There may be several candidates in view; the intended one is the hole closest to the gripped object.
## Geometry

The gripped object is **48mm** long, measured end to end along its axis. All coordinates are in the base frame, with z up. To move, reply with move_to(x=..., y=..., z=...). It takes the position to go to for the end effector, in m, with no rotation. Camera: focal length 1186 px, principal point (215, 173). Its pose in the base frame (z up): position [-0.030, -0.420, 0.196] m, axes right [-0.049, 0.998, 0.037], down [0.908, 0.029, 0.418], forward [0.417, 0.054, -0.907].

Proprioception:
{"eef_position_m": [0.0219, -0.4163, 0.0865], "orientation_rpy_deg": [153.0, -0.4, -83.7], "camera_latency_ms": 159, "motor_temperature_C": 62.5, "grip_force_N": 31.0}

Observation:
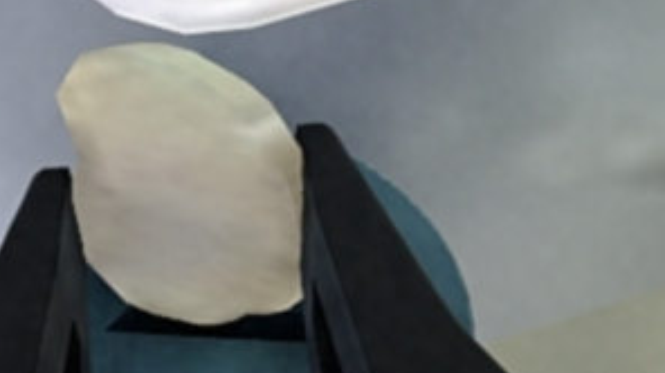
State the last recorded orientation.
[153.0, -0.4, -83.7]
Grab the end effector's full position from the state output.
[0.0219, -0.4163, 0.0865]
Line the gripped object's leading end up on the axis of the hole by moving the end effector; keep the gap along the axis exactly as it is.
move_to(x=0.0219, y=-0.4163, z=0.0865)
